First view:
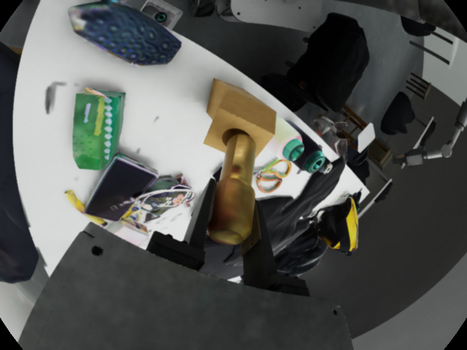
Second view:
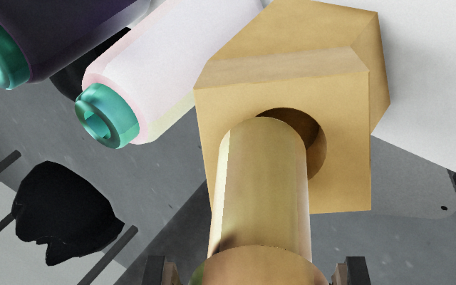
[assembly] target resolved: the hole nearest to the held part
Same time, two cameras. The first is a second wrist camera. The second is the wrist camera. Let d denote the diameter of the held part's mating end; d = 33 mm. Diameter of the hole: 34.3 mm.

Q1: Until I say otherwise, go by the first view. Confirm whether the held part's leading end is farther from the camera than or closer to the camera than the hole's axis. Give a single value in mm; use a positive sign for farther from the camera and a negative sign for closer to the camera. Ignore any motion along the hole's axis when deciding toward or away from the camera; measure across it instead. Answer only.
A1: +2.6
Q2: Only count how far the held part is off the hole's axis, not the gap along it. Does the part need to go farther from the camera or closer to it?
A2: Closer to the camera, by 2.6 mm.
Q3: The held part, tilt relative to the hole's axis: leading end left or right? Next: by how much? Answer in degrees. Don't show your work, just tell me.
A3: left, 3°
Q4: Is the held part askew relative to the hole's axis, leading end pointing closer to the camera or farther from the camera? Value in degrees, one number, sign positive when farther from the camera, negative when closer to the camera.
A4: +9
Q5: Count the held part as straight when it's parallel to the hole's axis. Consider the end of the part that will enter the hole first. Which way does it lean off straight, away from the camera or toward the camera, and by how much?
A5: Away from the camera, 9°
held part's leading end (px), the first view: [242, 145]
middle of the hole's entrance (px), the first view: [236, 140]
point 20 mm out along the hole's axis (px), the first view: [233, 152]
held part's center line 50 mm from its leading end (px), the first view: [237, 176]
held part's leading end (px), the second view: [262, 151]
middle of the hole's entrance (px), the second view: [282, 149]
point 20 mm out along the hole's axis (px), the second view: [283, 171]
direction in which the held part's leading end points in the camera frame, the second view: [0.07, -0.53, 0.85]
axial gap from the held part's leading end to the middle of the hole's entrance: 3.3 mm
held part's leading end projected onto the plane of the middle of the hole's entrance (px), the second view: [262, 148]
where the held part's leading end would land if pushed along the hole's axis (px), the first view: [242, 143]
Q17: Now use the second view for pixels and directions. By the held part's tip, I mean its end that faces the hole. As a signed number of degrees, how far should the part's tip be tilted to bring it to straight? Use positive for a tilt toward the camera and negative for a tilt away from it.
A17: -10°
